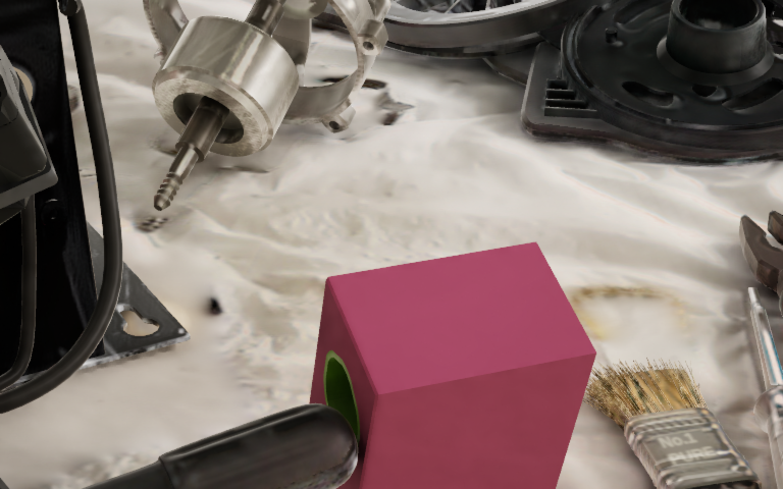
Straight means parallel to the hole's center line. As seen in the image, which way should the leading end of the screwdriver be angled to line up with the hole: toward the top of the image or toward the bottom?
bottom

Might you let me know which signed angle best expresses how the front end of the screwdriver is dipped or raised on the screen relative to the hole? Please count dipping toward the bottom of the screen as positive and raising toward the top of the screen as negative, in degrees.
-8.6°

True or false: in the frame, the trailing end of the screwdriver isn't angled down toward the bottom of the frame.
False

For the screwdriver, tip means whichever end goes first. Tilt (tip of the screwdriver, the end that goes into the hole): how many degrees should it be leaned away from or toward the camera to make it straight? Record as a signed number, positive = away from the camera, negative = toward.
4.1°

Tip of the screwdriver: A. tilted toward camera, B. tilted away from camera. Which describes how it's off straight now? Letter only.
A

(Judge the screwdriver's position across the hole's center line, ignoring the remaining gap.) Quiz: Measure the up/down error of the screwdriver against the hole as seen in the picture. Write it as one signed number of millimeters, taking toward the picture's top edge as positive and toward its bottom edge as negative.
-7.1 mm

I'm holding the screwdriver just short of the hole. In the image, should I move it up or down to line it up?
up

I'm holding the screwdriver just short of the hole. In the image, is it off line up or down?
down

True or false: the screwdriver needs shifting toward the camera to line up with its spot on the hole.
False

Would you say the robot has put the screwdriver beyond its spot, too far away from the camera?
No

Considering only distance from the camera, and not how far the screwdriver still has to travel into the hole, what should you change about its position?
Move it farther from the camera
